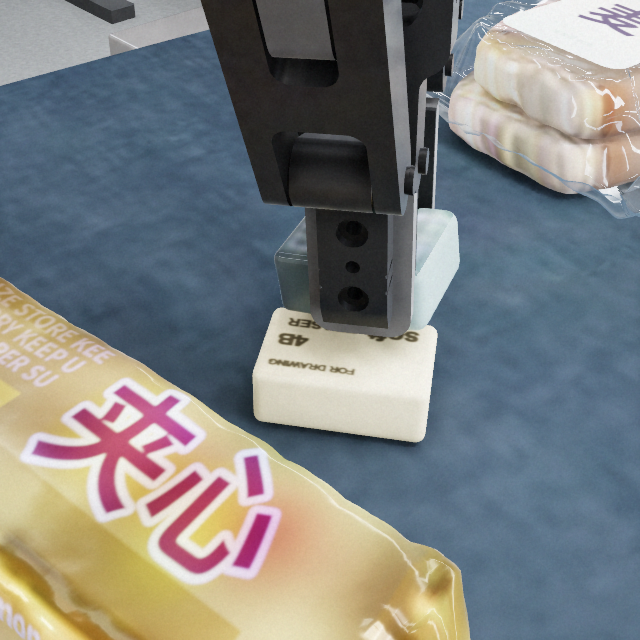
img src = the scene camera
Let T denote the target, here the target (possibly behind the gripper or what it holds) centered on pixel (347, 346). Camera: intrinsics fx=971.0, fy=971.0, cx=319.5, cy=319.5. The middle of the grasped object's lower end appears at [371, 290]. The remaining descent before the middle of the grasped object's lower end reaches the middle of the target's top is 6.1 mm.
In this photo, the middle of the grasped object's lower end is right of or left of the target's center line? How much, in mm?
right, 5 mm
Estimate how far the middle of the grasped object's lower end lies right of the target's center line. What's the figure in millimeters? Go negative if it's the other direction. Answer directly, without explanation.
5
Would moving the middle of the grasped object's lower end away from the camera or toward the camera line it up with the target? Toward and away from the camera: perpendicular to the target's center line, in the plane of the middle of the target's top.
toward
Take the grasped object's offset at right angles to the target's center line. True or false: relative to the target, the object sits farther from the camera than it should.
True
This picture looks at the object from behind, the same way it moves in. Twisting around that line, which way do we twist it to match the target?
Counterclockwise.
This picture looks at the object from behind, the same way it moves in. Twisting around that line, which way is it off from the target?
Clockwise.
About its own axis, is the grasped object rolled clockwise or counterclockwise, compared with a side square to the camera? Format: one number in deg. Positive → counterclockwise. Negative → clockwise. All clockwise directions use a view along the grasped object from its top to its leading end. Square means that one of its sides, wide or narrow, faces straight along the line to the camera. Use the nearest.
-26
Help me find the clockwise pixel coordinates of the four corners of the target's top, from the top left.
[275, 303], [437, 323], [428, 395], [251, 371]
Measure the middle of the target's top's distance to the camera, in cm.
22.4 cm
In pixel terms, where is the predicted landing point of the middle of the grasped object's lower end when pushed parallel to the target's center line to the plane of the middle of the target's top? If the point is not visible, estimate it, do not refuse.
[370, 310]
